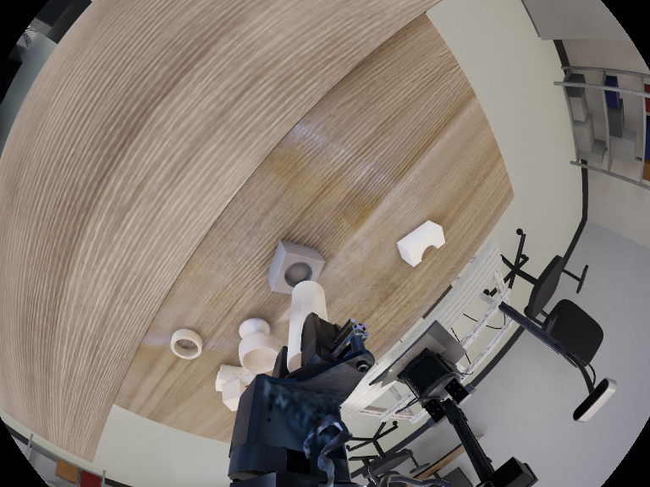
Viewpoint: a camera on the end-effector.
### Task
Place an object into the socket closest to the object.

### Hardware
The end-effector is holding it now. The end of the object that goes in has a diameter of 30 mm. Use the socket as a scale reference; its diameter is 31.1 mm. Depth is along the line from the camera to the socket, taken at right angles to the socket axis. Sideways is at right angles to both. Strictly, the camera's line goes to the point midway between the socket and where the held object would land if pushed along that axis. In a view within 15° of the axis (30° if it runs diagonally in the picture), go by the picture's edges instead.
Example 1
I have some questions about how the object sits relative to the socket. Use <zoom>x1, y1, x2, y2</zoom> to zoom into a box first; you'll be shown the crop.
<zoom>260, 230, 360, 330</zoom>
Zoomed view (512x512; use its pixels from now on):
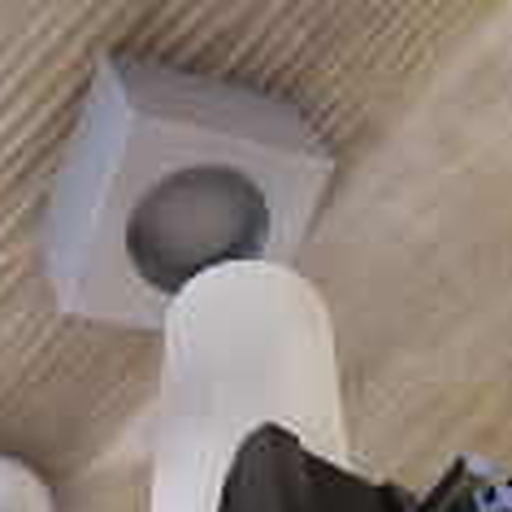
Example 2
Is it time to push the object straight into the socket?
No. Swing the object's rear end 13° right and 9° farther from the camera, pivoting on its leading end. Then guide it straight in.
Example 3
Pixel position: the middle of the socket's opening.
(198, 232)
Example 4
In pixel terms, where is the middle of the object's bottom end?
(248, 331)
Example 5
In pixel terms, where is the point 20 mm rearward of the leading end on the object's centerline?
(249, 391)
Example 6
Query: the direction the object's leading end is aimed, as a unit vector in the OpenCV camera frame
[-0.07, -0.33, 0.94]
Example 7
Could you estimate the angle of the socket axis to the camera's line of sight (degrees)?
32
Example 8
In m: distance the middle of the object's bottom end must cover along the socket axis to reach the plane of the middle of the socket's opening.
0.038 m
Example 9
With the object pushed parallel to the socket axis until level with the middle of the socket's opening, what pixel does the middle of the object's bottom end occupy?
(197, 232)
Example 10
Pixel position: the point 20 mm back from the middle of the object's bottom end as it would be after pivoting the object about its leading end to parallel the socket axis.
(281, 393)
